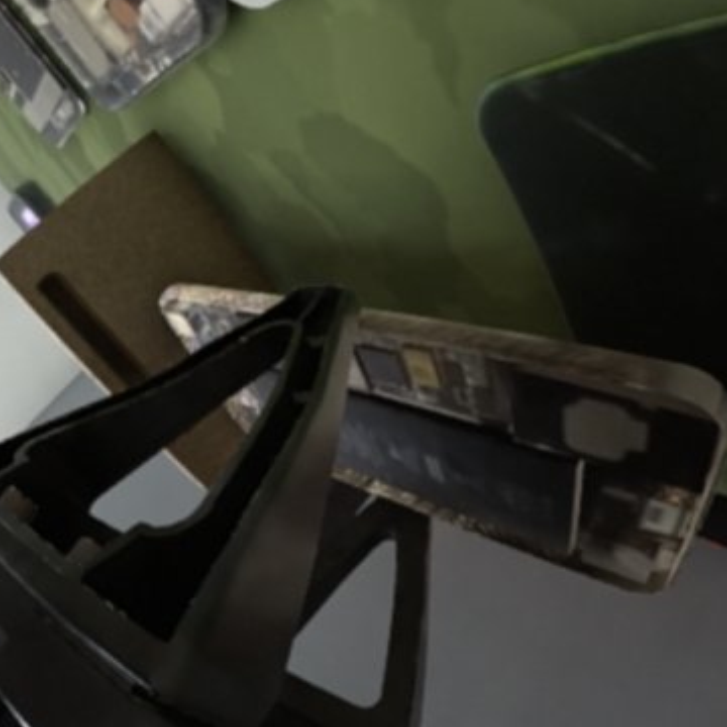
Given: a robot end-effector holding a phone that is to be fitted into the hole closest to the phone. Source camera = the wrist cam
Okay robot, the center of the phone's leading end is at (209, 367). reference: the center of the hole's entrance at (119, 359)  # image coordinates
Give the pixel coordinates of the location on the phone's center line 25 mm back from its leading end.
(263, 384)

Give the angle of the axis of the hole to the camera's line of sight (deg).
16.9°

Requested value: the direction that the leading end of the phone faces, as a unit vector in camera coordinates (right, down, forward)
[-0.63, -0.18, 0.76]

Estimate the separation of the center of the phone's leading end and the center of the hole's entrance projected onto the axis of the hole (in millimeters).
6.0 mm

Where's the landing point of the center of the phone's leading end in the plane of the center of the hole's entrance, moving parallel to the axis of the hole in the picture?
(201, 364)

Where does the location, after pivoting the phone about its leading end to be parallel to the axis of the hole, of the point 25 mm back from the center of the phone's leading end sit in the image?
(248, 378)

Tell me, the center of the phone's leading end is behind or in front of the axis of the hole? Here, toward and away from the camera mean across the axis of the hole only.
behind

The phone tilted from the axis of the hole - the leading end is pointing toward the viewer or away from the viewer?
toward

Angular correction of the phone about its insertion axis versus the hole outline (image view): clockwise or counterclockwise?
counterclockwise
